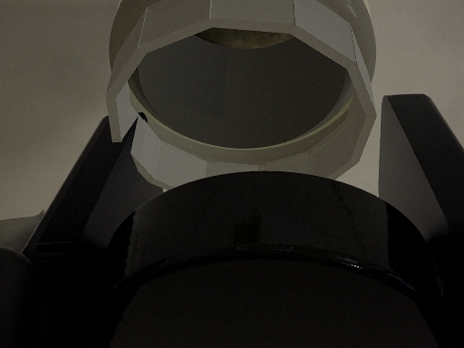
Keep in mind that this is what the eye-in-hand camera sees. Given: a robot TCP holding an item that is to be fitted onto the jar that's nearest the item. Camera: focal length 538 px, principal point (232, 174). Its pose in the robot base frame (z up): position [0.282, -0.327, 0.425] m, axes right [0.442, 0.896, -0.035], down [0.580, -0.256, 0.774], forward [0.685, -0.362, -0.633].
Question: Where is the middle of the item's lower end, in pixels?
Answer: (265, 287)

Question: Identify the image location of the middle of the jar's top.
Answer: (239, 130)

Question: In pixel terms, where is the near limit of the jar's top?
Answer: (237, 16)

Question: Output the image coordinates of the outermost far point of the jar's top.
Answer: (240, 208)

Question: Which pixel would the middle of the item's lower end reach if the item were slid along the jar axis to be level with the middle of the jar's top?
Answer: (265, 179)

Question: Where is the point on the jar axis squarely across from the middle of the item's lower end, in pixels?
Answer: (235, 244)

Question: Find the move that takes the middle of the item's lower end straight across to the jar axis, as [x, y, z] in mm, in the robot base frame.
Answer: [-11.8, 1.1, 0.0]

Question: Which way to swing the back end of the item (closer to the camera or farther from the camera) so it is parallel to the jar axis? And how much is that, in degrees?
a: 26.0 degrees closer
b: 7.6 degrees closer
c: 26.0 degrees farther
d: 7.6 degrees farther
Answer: d

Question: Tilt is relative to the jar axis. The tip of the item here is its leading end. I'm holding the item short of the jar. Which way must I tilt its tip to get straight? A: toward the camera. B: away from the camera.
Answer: A

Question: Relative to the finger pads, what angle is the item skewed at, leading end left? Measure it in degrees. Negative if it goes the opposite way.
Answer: -0.4

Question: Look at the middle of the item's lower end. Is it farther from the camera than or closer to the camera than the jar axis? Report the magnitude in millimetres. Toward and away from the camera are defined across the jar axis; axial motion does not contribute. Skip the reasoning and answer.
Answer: Farther, 11.2 mm

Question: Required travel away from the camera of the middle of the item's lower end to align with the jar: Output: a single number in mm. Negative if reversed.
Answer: -11.2

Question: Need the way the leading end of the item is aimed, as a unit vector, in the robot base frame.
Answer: [0.12, -0.05, -0.99]

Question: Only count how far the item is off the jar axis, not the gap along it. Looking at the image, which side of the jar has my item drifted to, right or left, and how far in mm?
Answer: Right, 4.0 mm

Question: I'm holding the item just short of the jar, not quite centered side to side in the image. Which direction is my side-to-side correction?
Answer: Leftward.

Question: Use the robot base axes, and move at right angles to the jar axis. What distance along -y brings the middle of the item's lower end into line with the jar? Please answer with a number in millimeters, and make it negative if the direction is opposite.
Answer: -1.1
